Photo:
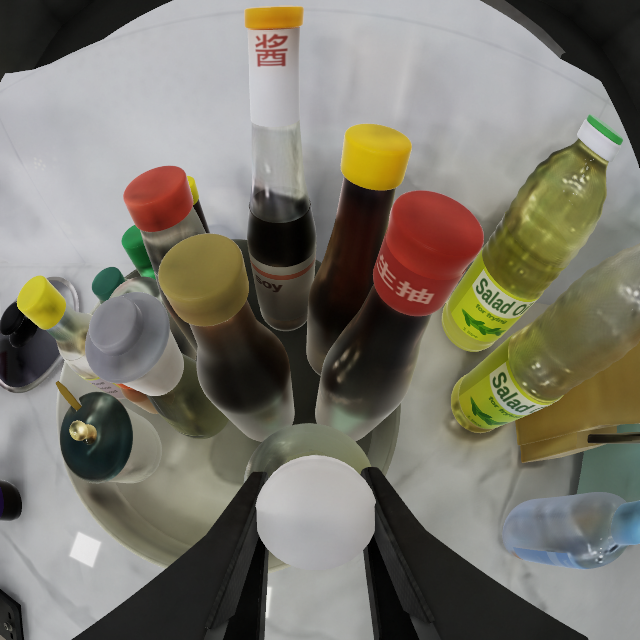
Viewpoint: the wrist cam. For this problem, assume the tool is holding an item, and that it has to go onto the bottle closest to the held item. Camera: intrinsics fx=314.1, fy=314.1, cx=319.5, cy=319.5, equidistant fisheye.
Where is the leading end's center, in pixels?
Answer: [315, 507]
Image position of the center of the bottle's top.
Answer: [311, 486]
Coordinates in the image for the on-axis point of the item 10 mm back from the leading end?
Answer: [316, 517]
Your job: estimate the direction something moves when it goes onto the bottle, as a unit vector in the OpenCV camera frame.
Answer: [-0.05, 0.50, 0.86]
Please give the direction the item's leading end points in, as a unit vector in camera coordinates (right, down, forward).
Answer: [-0.03, 0.32, 0.95]
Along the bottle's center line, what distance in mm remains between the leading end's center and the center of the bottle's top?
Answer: Can't tell exactly from nearly end-on: roughly 9 to 21 mm. A side view would help.
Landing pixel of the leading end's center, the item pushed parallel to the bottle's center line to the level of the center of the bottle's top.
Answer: [313, 504]
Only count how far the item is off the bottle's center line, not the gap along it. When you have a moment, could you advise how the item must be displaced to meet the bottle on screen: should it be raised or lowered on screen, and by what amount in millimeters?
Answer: Raised, 6 mm
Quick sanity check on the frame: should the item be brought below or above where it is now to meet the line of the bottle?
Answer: Above
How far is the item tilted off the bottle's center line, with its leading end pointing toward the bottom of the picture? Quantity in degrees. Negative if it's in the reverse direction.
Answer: -11
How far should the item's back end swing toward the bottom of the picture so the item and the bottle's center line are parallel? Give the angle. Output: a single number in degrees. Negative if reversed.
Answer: -11
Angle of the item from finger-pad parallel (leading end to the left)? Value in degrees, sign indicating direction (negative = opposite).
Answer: +1
